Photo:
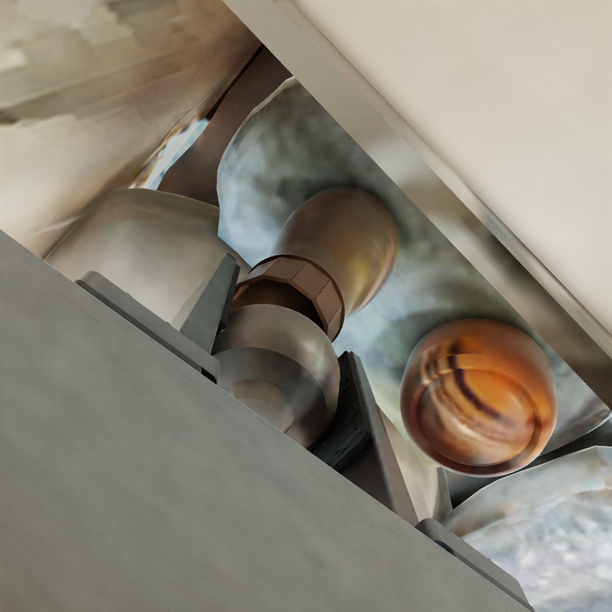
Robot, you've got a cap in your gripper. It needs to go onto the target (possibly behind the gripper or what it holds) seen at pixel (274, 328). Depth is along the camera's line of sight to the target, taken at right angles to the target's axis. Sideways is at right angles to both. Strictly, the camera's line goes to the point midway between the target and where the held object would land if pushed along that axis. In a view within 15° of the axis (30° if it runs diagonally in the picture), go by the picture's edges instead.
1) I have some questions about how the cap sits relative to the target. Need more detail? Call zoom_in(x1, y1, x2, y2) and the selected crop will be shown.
zoom_in(150, 220, 420, 490)
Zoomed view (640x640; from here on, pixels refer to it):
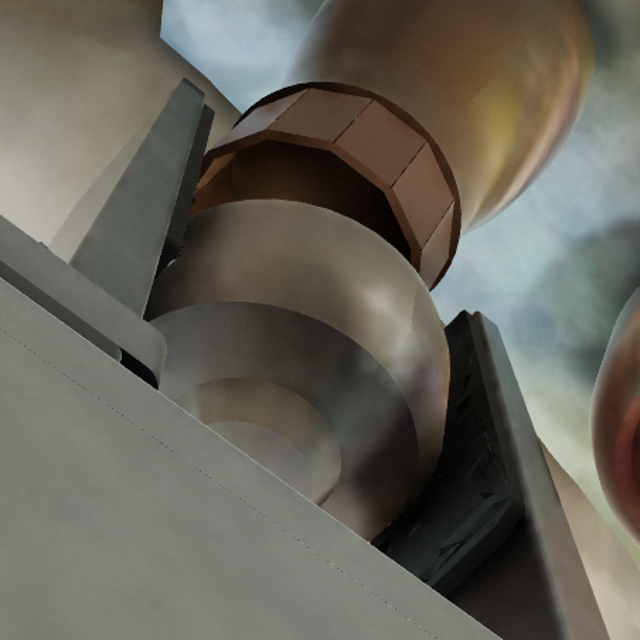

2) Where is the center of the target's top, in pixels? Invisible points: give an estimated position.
[294, 256]

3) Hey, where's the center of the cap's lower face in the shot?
[281, 342]

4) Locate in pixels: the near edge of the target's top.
[366, 163]

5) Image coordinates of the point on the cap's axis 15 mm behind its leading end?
[259, 416]

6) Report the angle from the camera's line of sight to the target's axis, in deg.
33

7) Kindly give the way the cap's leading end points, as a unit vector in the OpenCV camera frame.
[0.11, -0.48, 0.87]

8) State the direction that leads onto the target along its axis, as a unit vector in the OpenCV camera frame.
[0.30, -0.39, 0.87]

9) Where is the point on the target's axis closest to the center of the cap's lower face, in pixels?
[237, 324]

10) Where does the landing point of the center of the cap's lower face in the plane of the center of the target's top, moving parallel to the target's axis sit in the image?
[334, 271]

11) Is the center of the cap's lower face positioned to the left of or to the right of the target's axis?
Right

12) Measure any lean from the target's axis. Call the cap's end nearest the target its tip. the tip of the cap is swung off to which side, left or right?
left

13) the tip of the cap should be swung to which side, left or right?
right

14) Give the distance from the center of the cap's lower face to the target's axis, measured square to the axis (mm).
5.9
